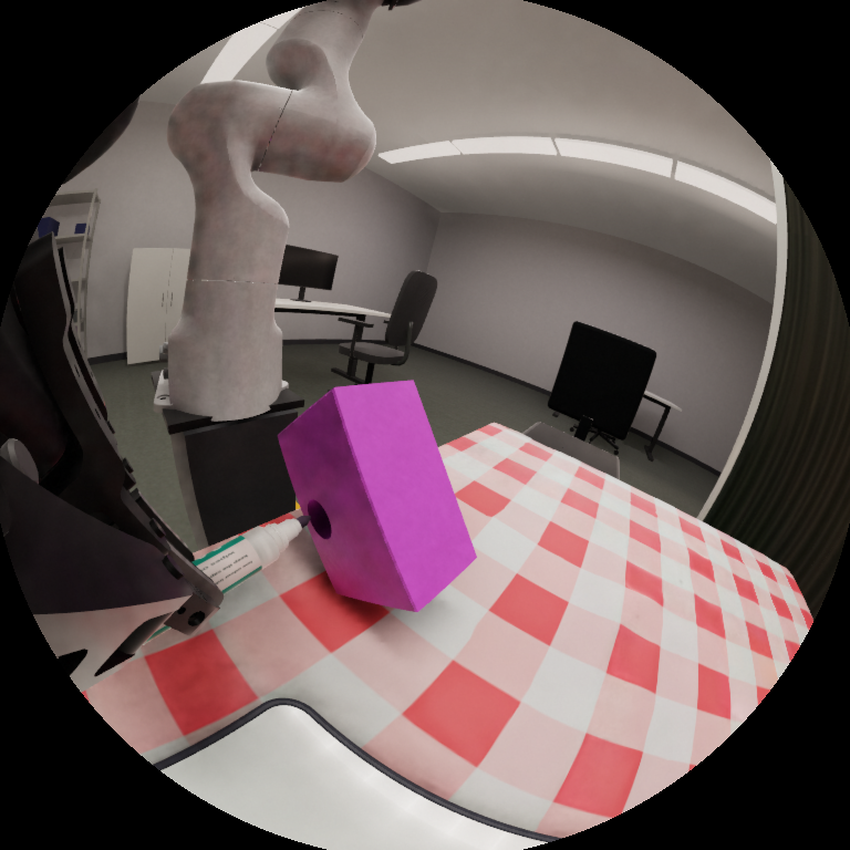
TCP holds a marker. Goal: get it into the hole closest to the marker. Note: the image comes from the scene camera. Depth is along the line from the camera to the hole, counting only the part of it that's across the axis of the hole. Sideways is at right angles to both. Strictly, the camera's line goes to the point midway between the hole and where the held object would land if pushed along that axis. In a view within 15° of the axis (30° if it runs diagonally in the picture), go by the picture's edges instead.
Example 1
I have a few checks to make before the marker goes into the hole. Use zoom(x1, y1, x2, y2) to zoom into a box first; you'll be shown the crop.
zoom(190, 400, 380, 590)
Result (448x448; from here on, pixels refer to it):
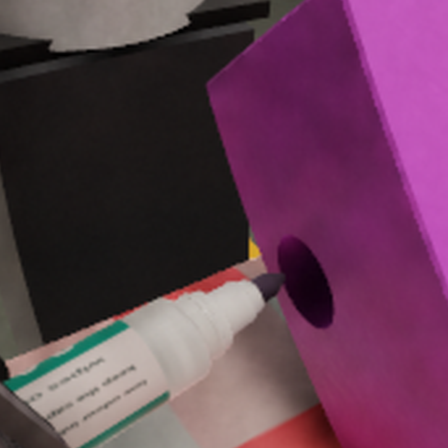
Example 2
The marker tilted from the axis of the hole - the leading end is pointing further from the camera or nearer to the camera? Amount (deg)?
further, 9°
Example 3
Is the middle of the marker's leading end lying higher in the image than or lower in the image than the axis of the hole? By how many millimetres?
higher, 2.9 mm
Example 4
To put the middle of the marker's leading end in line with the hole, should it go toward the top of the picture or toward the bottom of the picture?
down
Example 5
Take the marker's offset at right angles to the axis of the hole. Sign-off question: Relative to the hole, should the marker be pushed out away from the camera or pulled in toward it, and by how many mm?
In toward the camera, 2.0 mm
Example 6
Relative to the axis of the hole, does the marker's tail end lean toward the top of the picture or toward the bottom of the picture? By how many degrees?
down, 8°
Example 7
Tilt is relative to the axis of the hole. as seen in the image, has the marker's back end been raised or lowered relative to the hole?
it's been lowered.
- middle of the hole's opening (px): (304, 282)
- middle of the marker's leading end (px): (283, 275)
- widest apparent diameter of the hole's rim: 101 px
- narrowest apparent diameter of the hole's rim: 42 px
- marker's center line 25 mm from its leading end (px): (187, 333)
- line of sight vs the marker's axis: 58°
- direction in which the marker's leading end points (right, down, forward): [0.45, -0.23, 0.86]
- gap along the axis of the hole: 2.8 mm
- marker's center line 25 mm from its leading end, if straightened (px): (173, 318)
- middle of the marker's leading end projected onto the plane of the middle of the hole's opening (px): (294, 271)
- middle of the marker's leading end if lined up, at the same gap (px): (292, 287)
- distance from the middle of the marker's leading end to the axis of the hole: 3.5 mm
